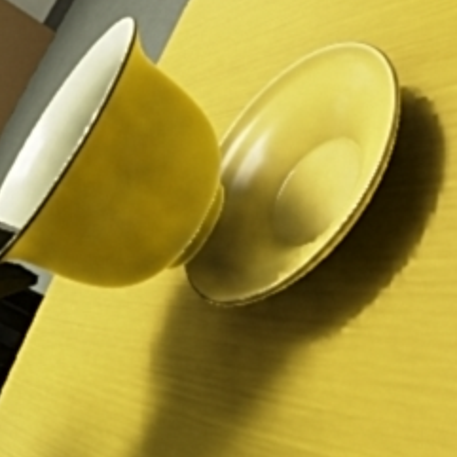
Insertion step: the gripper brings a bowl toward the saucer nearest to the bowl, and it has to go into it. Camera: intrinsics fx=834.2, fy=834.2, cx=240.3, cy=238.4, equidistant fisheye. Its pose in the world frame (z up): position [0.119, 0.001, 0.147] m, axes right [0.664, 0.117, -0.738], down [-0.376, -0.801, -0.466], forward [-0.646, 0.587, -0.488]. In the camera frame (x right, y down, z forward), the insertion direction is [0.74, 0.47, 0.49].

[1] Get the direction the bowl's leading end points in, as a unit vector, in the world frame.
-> [0.09, -0.06, -0.99]
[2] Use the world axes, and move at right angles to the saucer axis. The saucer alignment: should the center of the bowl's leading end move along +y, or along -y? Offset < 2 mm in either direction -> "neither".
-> +y
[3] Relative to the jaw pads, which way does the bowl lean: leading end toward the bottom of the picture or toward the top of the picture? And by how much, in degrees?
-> down, 17°
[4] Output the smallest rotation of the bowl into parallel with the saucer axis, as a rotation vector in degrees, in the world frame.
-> [3, 5, 0]
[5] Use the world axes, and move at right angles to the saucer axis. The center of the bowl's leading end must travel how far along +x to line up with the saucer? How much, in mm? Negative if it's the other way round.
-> +35.5
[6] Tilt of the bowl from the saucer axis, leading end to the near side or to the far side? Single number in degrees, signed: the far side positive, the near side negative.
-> -6
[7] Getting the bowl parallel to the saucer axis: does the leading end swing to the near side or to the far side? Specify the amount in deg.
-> far side, 6°
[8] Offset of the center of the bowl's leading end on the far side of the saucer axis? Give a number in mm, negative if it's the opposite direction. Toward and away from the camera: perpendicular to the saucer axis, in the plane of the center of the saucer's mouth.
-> +18.7
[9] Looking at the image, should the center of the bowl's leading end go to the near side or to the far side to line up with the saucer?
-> near side
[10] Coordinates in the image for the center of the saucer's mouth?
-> (279, 165)
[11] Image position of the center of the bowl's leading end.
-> (193, 225)
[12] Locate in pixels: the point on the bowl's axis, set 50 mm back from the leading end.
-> (65, 149)
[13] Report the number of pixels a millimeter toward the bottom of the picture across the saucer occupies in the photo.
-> 3.2
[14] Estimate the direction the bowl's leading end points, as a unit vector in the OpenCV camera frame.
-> [0.79, 0.47, 0.39]
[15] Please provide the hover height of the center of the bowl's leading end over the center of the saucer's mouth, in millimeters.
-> 4.1 mm
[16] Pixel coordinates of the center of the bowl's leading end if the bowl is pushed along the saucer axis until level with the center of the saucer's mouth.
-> (203, 231)
